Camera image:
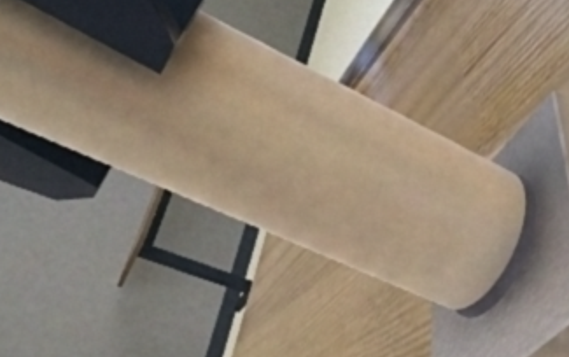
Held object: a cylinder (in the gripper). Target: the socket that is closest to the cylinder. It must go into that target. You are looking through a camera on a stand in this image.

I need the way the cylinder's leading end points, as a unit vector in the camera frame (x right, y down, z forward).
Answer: [0.85, 0.39, 0.35]
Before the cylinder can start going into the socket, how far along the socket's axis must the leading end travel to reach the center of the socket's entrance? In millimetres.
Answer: 3.1 mm
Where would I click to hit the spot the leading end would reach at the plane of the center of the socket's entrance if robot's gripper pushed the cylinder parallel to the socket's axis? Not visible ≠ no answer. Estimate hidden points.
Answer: [490, 244]
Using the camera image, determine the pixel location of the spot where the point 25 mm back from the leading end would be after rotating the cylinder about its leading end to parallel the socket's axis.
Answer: [366, 193]
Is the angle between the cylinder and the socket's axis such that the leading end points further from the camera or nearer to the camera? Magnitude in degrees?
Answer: 2 degrees further
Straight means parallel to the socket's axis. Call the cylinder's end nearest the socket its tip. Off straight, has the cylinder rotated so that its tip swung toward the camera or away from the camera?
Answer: Away from the camera
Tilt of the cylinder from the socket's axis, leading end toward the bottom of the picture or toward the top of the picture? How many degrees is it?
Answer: 3 degrees down
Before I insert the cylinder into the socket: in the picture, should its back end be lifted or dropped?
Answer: Dropped
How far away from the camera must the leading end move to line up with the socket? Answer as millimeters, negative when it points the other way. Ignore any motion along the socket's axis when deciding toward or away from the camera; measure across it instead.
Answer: +0.3
